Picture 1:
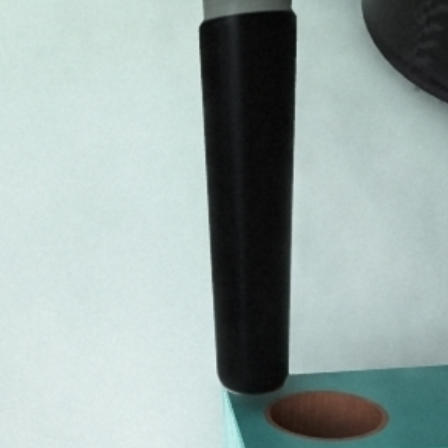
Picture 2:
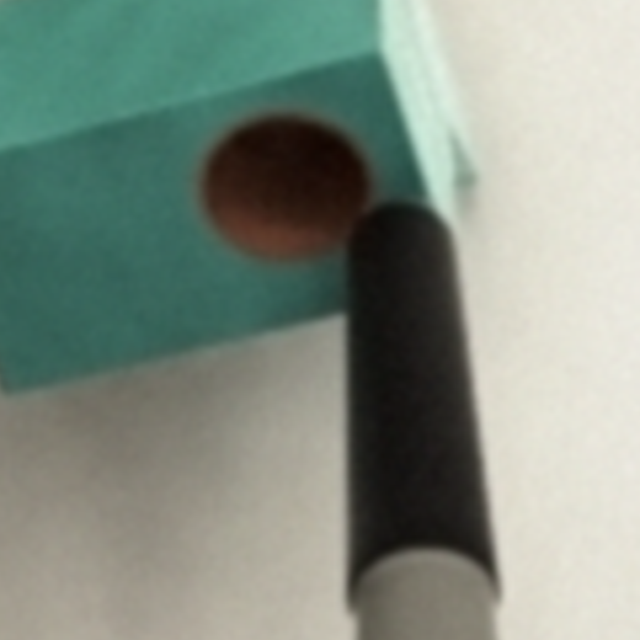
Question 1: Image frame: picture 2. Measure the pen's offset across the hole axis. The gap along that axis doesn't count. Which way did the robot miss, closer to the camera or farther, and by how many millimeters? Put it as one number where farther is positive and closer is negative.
+4.2 mm

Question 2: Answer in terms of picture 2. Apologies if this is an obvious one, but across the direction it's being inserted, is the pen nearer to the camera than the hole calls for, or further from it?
further

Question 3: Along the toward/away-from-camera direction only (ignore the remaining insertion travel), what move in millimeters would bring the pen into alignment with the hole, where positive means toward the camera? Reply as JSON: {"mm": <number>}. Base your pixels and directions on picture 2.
{"mm": 4.2}

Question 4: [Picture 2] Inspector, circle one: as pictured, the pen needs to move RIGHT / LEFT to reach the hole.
Left

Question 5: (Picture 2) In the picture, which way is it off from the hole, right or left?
right

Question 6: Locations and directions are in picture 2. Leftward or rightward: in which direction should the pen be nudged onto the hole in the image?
Leftward
